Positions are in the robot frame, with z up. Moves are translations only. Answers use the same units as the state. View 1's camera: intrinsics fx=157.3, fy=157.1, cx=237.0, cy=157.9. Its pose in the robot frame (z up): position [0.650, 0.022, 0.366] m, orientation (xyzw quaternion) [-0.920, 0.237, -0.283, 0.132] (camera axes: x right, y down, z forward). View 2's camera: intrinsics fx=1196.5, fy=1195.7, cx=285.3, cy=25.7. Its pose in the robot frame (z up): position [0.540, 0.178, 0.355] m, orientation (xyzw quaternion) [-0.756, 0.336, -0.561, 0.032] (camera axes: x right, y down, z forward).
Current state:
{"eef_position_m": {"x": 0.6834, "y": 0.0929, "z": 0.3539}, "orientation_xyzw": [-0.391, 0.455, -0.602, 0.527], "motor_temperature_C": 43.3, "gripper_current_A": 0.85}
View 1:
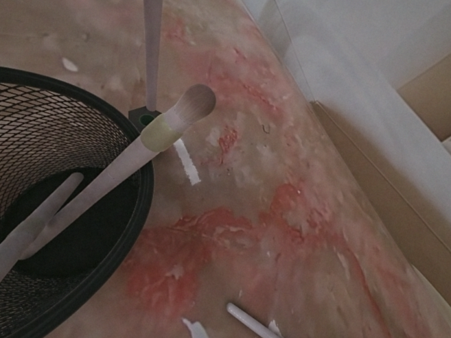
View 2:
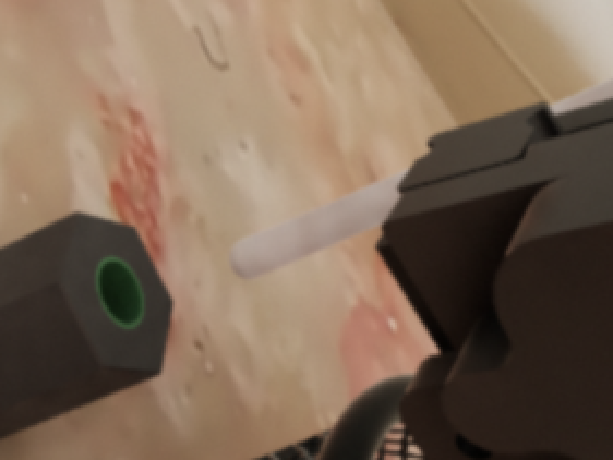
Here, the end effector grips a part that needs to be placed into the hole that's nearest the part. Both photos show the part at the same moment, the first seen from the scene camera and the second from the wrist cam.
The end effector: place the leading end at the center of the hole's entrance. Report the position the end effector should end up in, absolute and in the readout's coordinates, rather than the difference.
{"x": 0.6827, "y": 0.0970, "z": 0.3348}
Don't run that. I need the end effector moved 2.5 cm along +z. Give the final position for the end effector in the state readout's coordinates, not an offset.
{"x": 0.6834, "y": 0.0929, "z": 0.3789}
